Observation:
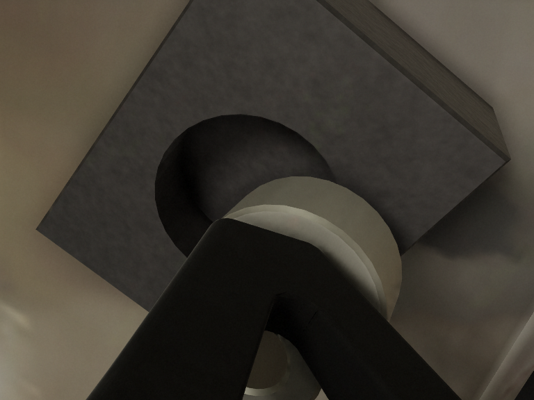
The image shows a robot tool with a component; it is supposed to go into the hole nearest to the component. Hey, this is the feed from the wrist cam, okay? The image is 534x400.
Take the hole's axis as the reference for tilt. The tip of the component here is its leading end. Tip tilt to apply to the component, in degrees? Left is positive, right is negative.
+10°

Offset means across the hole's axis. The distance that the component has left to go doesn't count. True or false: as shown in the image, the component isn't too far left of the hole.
True

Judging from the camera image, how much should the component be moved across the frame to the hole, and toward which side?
13.4 mm toward the left

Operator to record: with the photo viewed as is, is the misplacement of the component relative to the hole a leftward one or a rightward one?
Rightward
